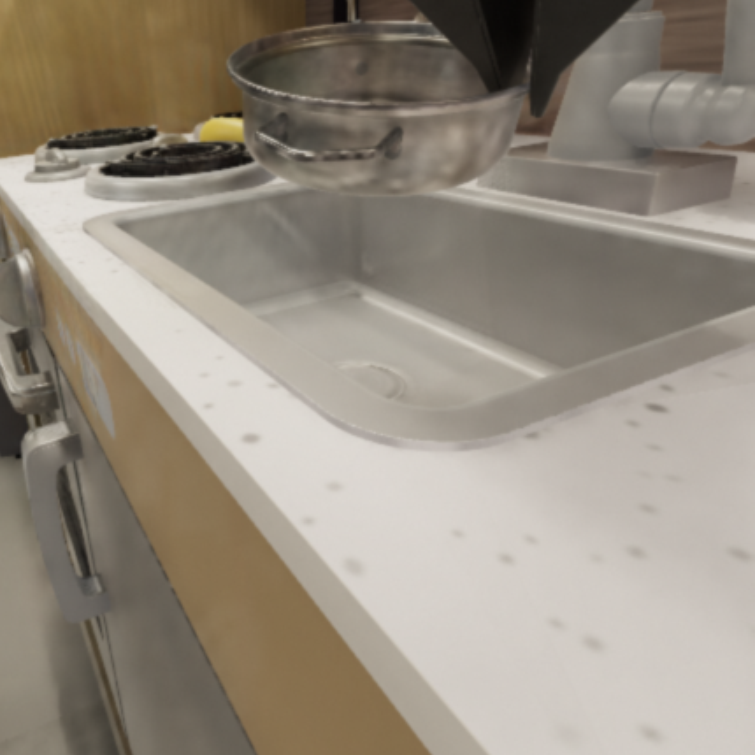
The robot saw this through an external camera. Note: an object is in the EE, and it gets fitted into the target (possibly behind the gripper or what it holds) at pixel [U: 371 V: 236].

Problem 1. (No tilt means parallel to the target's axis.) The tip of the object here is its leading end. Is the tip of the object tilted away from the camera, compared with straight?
Yes

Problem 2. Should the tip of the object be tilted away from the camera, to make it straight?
No

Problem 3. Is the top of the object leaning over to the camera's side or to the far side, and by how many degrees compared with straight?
To the camera's side, 13 degrees.

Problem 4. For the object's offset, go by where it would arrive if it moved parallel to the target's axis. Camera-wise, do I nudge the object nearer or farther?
farther

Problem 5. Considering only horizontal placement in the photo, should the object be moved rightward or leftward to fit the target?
It should be moved rightward.

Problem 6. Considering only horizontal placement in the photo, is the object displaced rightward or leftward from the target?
It's displaced leftward.

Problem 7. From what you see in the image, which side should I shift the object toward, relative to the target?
The right

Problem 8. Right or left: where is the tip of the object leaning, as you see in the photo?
left

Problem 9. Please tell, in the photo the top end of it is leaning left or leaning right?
right

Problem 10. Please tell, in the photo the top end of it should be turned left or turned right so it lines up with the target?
left
